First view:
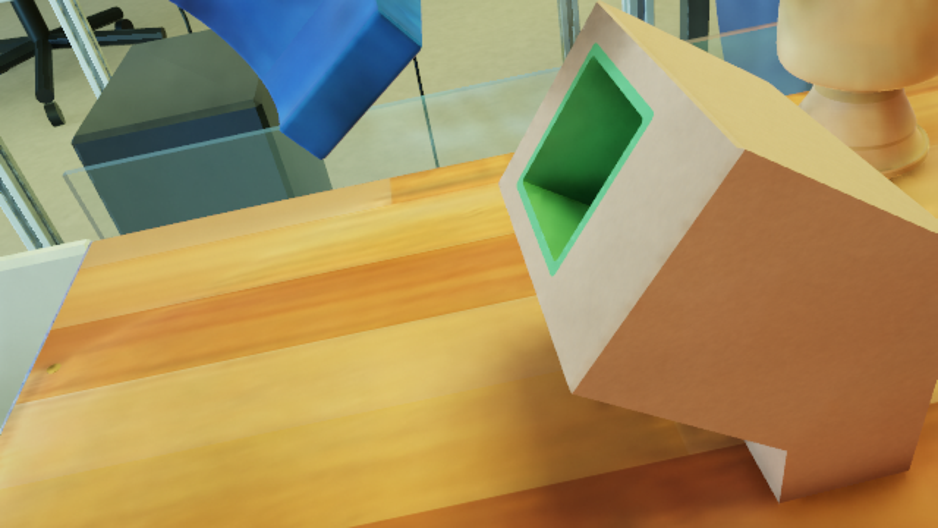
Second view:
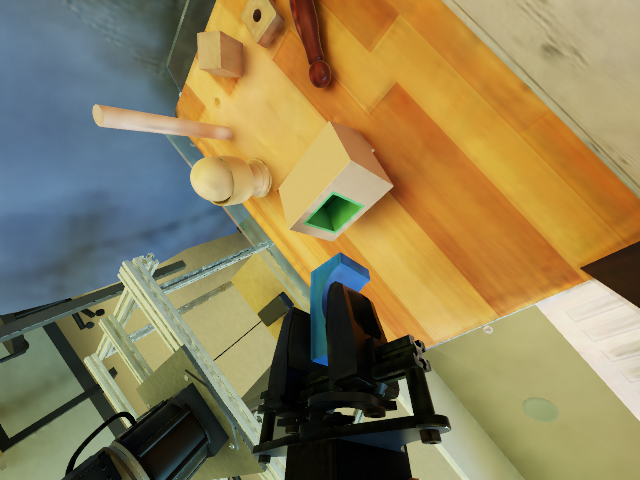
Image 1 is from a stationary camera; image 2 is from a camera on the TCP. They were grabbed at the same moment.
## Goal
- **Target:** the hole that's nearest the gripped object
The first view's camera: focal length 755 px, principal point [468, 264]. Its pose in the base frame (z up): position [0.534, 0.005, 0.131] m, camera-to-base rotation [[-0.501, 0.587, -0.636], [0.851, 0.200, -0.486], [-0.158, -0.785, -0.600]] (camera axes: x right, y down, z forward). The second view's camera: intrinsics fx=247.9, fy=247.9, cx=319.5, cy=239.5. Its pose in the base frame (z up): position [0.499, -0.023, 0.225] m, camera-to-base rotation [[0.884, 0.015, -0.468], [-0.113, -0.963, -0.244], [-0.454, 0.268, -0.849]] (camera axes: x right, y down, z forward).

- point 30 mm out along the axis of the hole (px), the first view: [428, 96]
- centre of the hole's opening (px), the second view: [334, 214]
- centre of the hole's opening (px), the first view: [574, 154]
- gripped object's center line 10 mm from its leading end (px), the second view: [340, 282]
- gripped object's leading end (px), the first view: [374, 74]
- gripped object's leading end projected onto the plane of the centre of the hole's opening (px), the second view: [325, 230]

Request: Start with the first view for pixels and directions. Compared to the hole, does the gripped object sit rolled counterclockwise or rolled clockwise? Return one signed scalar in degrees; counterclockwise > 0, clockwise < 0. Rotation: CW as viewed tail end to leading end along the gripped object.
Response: -4.2

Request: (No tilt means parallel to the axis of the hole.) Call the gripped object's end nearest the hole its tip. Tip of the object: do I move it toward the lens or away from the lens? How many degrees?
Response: Toward the lens, 3.6°

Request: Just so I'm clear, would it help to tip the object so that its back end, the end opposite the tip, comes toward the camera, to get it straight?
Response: No

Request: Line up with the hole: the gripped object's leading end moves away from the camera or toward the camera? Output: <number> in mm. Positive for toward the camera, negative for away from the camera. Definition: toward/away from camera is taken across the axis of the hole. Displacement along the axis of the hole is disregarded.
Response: 18.0

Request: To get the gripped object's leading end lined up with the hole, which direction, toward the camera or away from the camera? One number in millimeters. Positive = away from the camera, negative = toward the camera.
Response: -18.0
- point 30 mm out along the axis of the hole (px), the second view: [347, 247]

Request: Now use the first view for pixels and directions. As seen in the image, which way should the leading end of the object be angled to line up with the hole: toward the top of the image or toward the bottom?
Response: top

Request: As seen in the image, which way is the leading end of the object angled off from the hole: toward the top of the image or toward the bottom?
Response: bottom
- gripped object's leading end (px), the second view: [339, 270]
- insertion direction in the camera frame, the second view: [-0.26, -0.79, 0.56]
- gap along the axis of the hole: 37.0 mm
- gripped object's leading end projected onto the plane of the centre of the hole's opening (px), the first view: [540, 140]
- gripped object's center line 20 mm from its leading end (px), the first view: [286, 5]

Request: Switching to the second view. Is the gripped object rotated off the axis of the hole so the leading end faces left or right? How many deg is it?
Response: right, 11.3°

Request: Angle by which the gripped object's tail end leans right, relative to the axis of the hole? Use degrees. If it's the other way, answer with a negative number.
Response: -11.3
